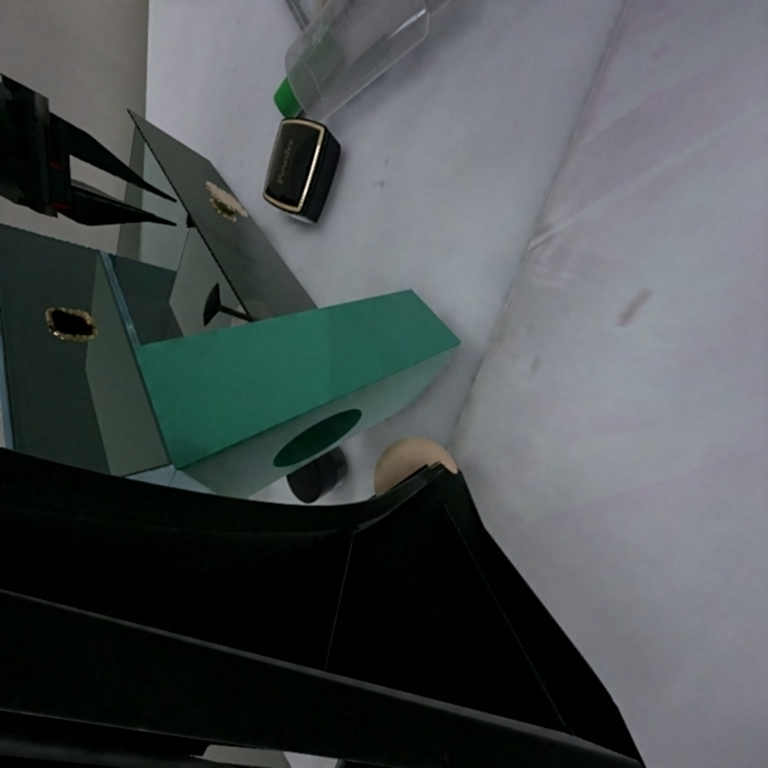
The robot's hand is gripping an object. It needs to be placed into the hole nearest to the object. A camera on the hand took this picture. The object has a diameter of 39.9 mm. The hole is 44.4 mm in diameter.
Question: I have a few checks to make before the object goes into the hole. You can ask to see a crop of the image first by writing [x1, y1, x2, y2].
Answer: [210, 280, 460, 530]
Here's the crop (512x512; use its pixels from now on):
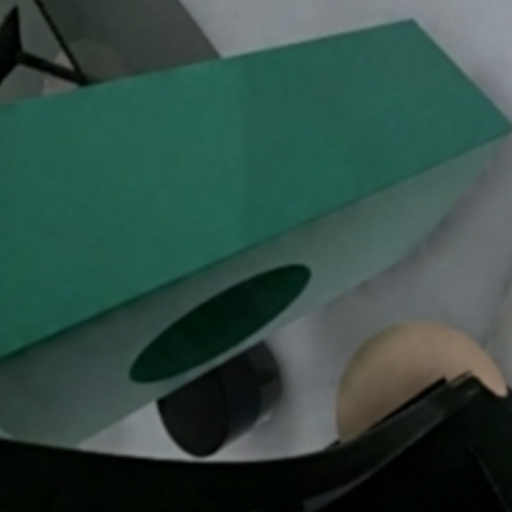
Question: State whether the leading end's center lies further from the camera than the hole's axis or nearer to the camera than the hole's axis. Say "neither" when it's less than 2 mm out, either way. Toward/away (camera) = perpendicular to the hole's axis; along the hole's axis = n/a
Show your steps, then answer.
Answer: Leading end at (373, 335), hole at (228, 324)
Gap along the axis ≈ 19.8 mm
Pushed straight in, it lands at (329, 270)
Its miss has a component of 10.4 px further from the camera
Scale that way ≈ 1.07 px/mm
Offset = 10.4 / 1.07 = 9.7 mm
Answer: Further
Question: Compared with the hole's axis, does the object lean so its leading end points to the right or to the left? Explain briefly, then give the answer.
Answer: Leading end at (373, 335)
10 mm back along its center line: (396, 371)
If it were straight, that would be at (398, 370)
The difference has a component of 1.4 px to the left
At about 4.21 px/mm, that's 1.4 / 4.21 = 0.3 mm
Its back end leans asin(0.3 / 10) = 2° that way, so its leading end points to the right
Answer: Right
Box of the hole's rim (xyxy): [128, 264, 311, 383]
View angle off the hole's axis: 74 deg
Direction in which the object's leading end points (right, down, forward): [-0.54, -0.78, 0.30]
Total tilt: 2 deg
